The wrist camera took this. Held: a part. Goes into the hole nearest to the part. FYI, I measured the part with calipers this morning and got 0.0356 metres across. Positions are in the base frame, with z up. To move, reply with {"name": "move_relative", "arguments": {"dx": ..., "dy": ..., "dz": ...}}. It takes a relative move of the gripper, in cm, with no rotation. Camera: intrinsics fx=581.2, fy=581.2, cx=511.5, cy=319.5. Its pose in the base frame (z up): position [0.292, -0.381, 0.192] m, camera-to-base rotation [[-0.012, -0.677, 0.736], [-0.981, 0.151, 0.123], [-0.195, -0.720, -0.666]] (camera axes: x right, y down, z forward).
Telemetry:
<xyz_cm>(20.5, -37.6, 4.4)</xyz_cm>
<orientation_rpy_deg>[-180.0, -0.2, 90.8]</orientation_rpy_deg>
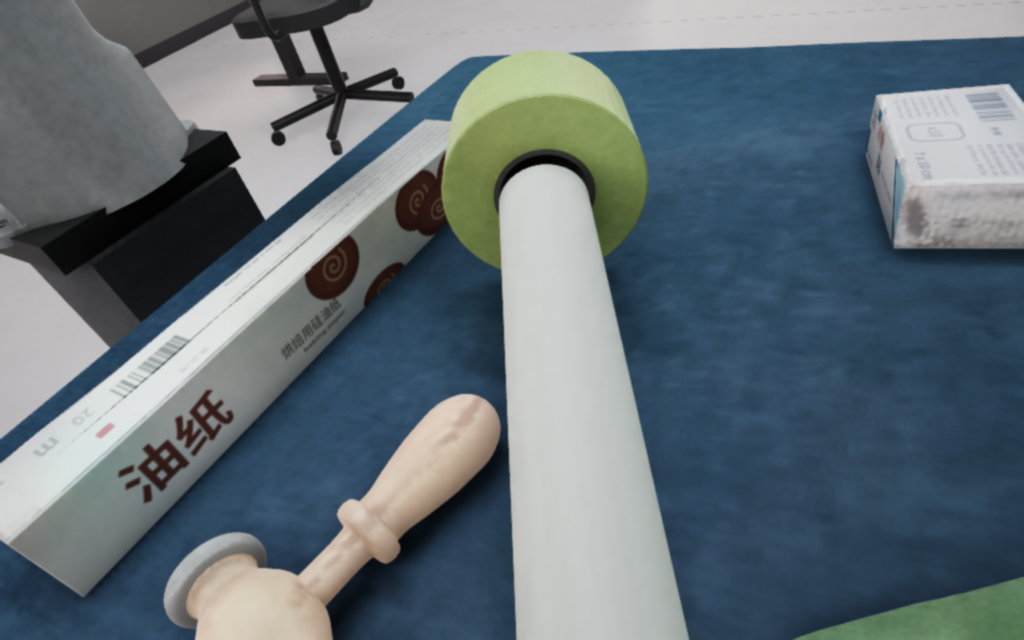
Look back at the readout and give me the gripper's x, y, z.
(20.5, -37.6, 4.4)
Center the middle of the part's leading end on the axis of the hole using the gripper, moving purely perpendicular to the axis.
{"name": "move_relative", "arguments": {"dx": 0.0, "dy": -0.1, "dz": 0.0}}
